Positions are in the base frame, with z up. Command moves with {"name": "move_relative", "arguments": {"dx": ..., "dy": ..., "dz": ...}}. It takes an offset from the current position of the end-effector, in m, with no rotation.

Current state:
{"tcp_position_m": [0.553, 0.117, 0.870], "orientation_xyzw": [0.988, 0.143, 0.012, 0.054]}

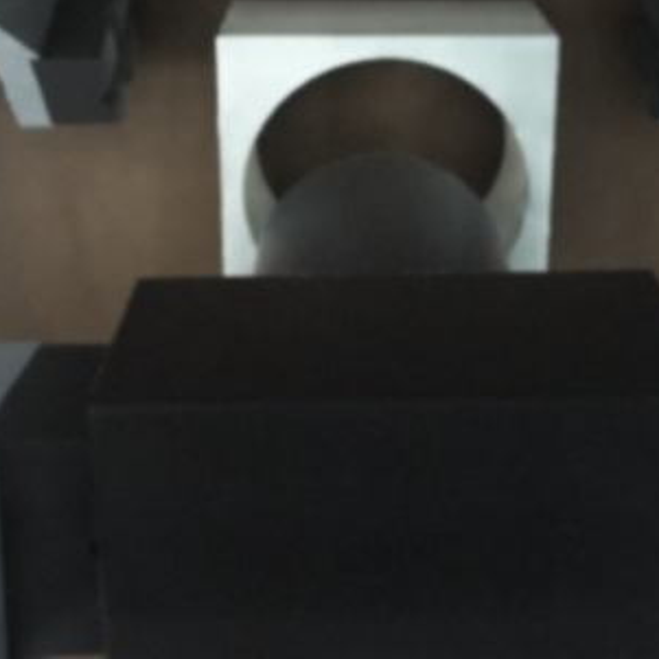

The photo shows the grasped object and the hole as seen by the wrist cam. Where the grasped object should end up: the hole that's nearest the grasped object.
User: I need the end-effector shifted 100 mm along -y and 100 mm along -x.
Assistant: {"name": "move_relative", "arguments": {"dx": -0.100, "dy": -0.100, "dz": 0.000}}
